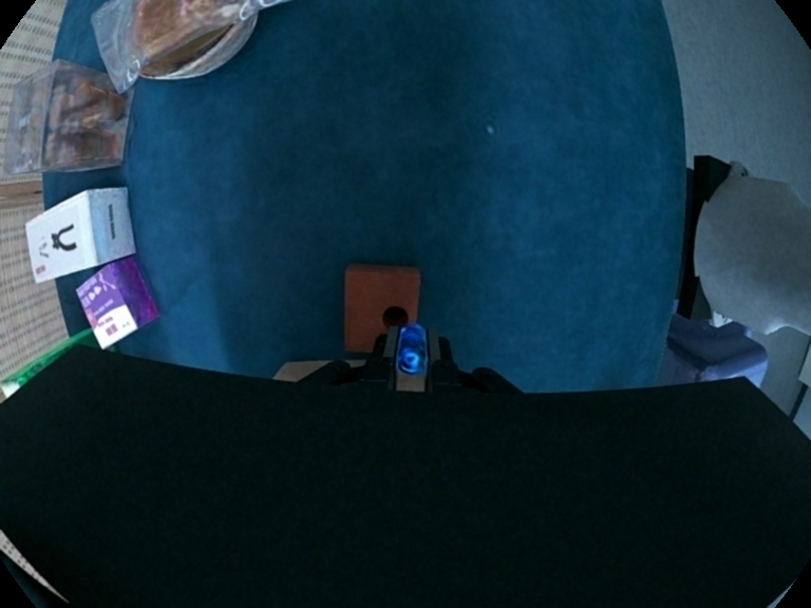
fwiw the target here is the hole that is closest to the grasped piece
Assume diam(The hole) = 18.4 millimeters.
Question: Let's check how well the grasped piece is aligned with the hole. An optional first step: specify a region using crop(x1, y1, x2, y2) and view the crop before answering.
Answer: crop(360, 280, 470, 390)
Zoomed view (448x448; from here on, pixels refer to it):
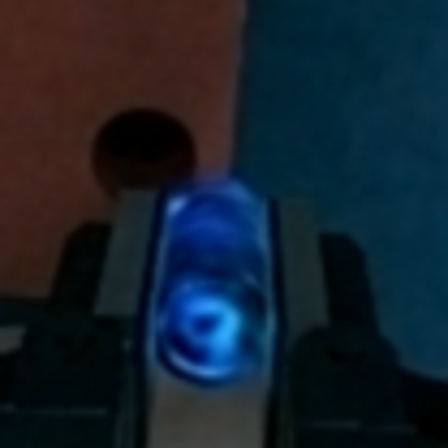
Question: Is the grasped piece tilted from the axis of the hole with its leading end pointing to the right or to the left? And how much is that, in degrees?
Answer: Right, 4°
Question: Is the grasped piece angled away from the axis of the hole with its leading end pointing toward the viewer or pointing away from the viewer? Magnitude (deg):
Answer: Away, 4°
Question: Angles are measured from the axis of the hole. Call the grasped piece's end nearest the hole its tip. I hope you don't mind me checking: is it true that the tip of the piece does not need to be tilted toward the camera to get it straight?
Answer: No
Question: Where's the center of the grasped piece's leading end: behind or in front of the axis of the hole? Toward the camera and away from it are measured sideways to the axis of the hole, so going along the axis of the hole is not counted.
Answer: Behind
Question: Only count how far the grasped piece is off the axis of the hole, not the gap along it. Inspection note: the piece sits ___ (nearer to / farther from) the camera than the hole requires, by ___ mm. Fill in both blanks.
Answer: Farther from, 3 mm
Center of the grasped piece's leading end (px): [215, 228]
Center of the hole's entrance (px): [143, 158]
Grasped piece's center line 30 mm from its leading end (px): [212, 304]
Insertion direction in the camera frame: [-0.04, -0.31, 0.95]
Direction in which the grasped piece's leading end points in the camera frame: [0.04, -0.25, 0.97]
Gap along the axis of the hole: 0.025 m
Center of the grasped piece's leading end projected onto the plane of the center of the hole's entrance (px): [207, 170]
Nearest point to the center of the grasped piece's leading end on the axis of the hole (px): [144, 215]
